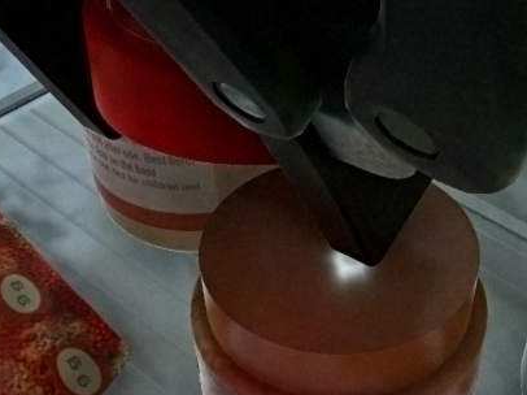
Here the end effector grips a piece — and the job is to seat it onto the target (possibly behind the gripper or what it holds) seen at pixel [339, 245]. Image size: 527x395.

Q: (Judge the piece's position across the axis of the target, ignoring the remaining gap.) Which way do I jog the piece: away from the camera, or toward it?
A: toward
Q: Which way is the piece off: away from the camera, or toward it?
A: away
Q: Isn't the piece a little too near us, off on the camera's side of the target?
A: No
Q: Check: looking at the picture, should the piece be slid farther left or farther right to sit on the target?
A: Farther right
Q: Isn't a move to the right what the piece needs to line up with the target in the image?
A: Yes
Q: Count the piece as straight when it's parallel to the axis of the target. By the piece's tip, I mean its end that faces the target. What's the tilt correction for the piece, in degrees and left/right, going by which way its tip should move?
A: 1.6° right
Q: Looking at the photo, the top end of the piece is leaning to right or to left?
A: right
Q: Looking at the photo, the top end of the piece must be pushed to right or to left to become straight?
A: left
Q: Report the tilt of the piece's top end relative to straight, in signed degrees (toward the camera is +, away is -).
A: -7.6°
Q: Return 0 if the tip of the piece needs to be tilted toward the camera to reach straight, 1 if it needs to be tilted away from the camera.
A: 1
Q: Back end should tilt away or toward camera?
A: toward
